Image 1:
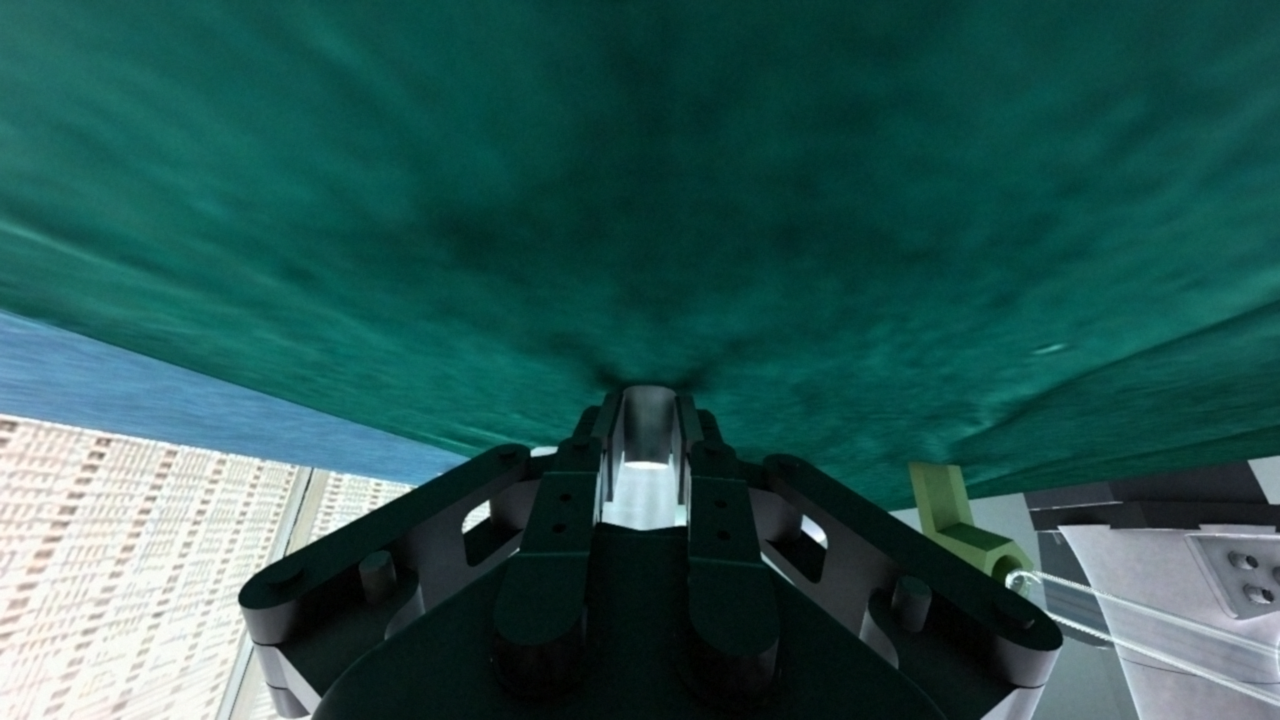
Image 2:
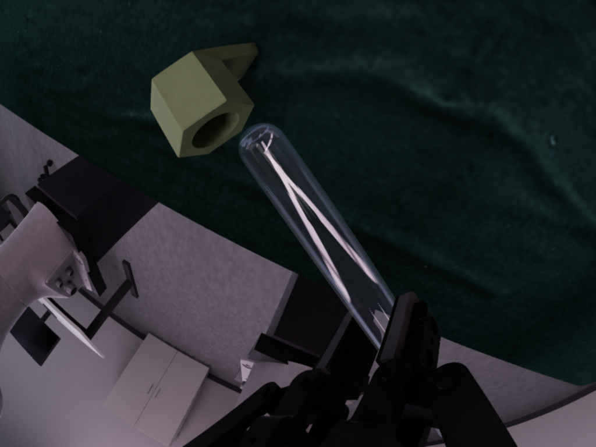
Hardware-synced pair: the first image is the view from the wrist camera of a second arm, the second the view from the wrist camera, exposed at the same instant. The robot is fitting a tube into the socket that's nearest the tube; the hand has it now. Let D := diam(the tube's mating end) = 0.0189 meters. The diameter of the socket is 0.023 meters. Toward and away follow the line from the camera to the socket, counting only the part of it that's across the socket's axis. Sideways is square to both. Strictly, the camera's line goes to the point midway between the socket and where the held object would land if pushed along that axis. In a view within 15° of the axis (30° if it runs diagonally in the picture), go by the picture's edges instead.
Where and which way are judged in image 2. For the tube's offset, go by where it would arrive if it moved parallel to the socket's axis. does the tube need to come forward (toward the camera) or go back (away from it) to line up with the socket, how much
back, 7 mm

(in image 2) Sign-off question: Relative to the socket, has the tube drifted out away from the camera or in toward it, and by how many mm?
In toward the camera, 7 mm

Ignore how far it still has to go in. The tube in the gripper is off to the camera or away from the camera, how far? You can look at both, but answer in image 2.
To the camera, 7 mm.

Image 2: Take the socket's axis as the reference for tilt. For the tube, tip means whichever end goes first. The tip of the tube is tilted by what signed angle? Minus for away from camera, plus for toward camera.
+4.5°

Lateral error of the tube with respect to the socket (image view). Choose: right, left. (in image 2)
Right

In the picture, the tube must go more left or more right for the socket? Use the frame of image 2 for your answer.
More left

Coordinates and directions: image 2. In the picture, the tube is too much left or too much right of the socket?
Too much right
